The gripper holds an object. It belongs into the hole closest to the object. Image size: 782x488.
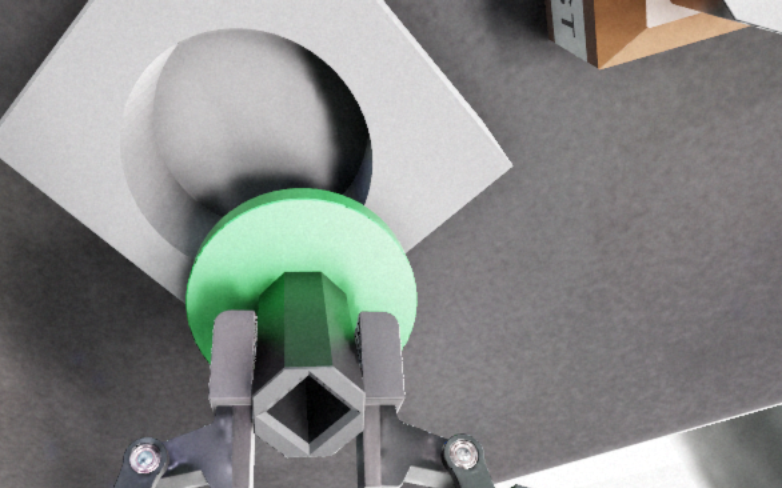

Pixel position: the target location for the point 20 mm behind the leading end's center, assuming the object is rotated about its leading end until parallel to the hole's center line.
(297, 341)
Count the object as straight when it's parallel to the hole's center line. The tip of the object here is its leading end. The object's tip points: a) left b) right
a
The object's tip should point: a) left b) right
b
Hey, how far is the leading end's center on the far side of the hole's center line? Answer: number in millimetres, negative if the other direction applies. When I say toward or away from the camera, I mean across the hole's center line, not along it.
27.7
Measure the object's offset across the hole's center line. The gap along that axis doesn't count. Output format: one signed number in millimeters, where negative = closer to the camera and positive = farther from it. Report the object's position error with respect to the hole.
27.7
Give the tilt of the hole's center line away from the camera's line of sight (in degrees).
21
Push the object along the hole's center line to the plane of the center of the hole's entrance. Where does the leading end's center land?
(303, 287)
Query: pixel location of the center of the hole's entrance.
(247, 165)
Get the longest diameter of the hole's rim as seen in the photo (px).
260
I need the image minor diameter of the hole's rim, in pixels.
238
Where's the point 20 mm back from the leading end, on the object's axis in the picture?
(304, 336)
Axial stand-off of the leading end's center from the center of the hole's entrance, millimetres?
4.0 mm
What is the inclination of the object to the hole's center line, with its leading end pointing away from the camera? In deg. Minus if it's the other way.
5
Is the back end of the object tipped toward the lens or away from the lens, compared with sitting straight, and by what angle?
Toward the lens, 5°
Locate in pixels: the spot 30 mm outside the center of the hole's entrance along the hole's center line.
(226, 219)
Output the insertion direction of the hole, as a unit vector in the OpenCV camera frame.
[0.01, -0.54, 0.84]
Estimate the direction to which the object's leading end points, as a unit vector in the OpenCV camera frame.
[-0.08, -0.48, 0.87]
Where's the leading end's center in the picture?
(302, 295)
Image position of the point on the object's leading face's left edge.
(191, 274)
